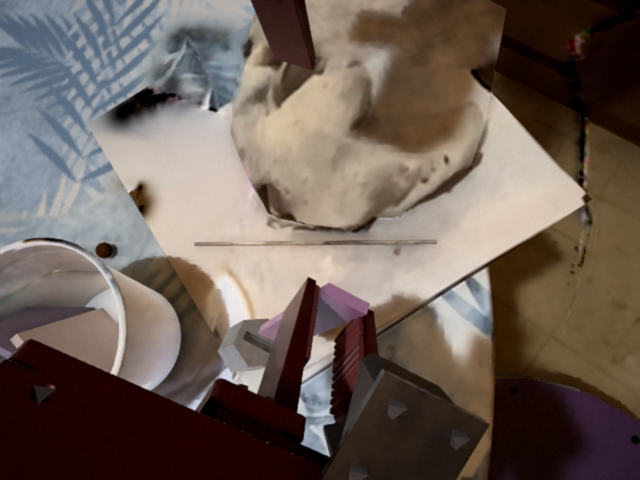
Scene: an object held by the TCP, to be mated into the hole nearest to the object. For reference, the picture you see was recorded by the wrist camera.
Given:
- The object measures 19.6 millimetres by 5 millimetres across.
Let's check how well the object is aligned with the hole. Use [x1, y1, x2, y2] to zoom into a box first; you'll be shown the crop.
[200, 280, 300, 380]
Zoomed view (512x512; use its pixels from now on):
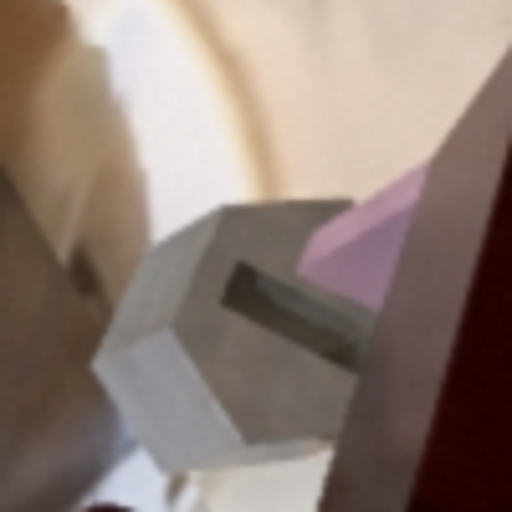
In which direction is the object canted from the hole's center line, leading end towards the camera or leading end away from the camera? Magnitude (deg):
away, 5°
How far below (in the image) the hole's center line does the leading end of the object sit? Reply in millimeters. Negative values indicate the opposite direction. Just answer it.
0.5
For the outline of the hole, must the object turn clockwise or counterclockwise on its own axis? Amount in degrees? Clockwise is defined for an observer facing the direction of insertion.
clockwise, 1°
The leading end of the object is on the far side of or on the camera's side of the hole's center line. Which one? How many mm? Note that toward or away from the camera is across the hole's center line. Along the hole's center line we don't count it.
camera's side, 2.0 mm
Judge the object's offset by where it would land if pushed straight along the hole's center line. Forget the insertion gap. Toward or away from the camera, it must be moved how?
Away from the camera
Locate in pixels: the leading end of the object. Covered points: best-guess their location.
(379, 288)
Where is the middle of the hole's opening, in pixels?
(300, 318)
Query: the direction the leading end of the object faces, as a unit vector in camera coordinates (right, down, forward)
[-0.38, 0.33, 0.87]
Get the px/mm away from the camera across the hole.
7.5
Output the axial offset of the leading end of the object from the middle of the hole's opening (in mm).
30.8 mm
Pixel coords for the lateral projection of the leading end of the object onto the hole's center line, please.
(392, 277)
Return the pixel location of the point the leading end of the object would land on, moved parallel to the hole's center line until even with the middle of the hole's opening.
(287, 328)
